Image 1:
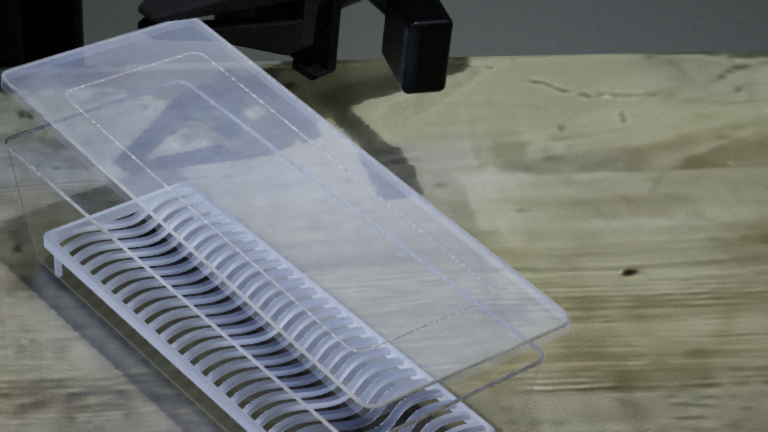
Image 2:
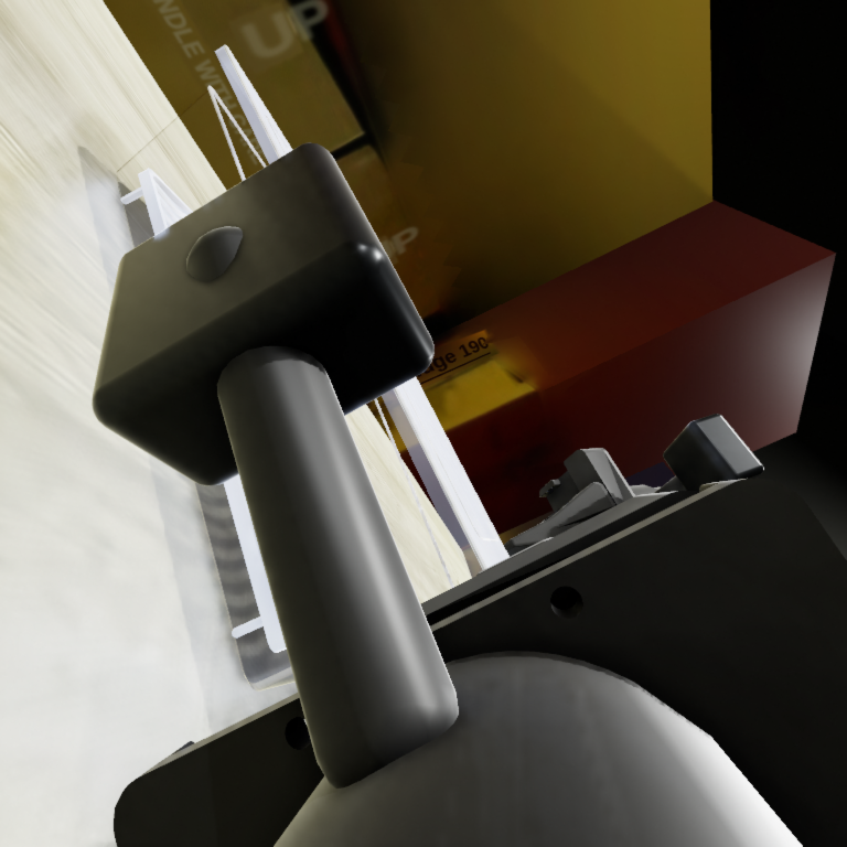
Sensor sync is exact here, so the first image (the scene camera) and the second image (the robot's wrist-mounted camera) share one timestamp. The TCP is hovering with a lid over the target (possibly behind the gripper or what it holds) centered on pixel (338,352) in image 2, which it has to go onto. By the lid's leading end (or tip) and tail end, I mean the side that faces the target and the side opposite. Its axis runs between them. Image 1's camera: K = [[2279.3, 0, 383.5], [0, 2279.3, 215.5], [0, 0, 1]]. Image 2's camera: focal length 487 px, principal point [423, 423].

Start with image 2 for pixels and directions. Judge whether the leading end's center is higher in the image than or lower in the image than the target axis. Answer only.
Higher
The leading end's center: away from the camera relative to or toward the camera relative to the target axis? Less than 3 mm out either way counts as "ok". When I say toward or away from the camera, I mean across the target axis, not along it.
Toward
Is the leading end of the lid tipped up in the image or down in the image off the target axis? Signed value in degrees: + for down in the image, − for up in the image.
3
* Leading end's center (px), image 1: [269, 200]
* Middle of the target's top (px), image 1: [258, 241]
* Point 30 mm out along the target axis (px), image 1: [259, 185]
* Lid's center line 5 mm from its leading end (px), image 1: [270, 191]
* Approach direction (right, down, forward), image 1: [-0.04, 0.83, 0.56]
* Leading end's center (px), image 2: [369, 331]
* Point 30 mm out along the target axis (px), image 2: [392, 325]
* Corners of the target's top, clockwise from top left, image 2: [205, 77], [301, 217], [466, 615], [423, 655]
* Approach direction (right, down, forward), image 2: [-0.90, 0.43, 0.08]
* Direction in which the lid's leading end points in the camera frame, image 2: [-0.87, 0.48, 0.09]
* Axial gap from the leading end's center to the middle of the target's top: 19.1 mm
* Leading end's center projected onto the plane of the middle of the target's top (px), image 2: [334, 349]
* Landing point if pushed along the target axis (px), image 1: [268, 235]
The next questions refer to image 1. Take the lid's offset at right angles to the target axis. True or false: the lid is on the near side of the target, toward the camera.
False
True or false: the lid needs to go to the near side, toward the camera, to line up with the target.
True
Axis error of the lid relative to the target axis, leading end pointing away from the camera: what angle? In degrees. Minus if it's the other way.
1
